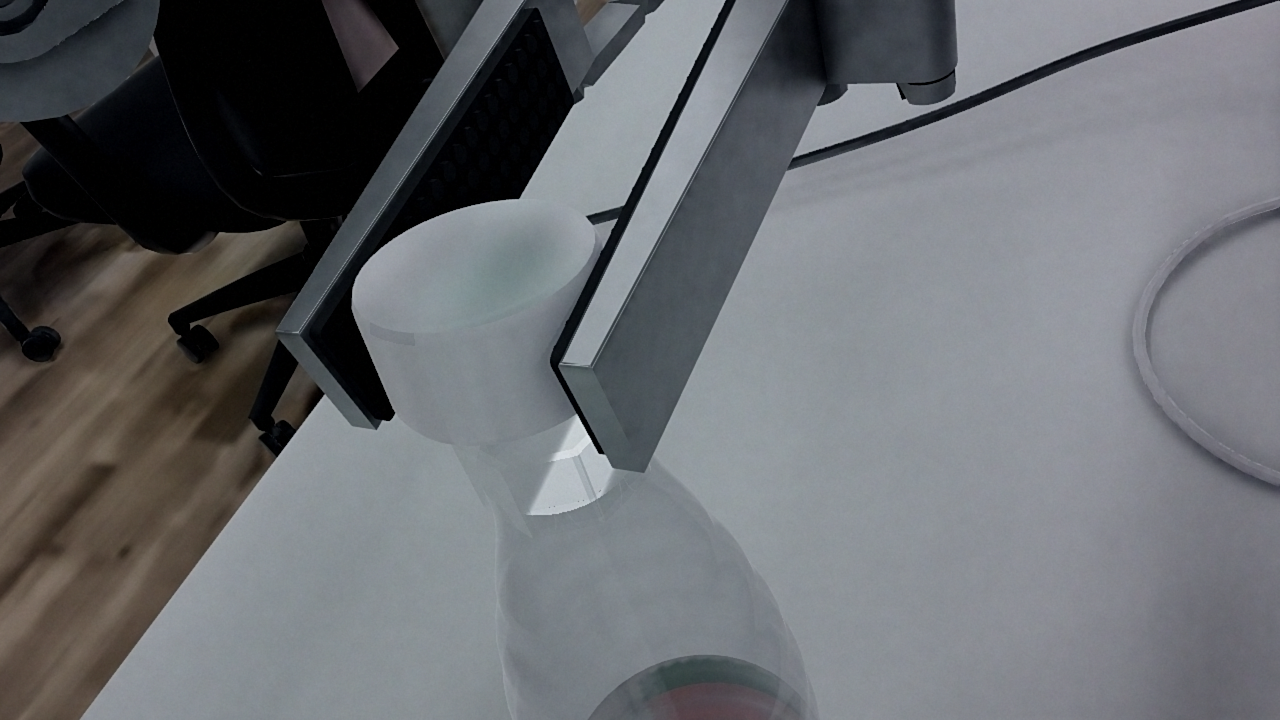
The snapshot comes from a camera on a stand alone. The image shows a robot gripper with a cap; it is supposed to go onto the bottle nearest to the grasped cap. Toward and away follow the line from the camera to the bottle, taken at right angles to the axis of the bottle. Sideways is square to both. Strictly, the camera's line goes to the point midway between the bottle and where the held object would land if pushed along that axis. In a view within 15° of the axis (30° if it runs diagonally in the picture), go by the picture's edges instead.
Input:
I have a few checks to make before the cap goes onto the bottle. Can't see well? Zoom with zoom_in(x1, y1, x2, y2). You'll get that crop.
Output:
zoom_in(360, 210, 730, 580)
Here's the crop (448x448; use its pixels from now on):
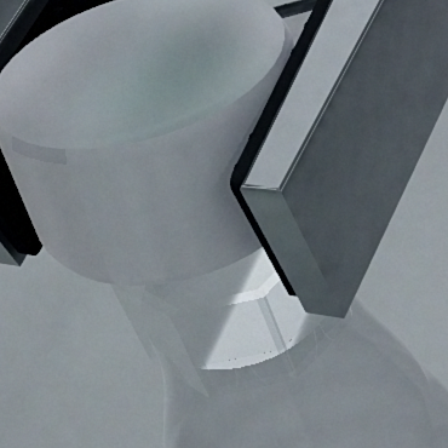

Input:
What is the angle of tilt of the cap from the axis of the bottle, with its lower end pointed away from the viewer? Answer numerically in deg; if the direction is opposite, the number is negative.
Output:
-5.7

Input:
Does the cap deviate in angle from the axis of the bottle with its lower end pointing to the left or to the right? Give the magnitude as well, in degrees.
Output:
4.8° left

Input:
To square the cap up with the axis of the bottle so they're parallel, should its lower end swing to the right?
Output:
yes

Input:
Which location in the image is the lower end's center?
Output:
(182, 196)

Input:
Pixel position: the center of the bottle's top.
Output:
(216, 224)

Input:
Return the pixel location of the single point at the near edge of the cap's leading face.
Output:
(218, 277)

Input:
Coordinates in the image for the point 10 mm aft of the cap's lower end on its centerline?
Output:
(158, 125)

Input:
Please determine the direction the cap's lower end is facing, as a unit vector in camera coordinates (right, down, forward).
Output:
[0.19, 0.79, 0.58]

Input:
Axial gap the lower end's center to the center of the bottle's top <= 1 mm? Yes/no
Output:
no

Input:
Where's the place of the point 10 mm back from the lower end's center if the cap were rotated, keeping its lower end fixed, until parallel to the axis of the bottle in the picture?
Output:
(153, 133)

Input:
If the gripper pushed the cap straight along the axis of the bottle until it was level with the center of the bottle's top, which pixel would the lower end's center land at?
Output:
(199, 233)

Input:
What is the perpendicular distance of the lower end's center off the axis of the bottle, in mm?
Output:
2.3
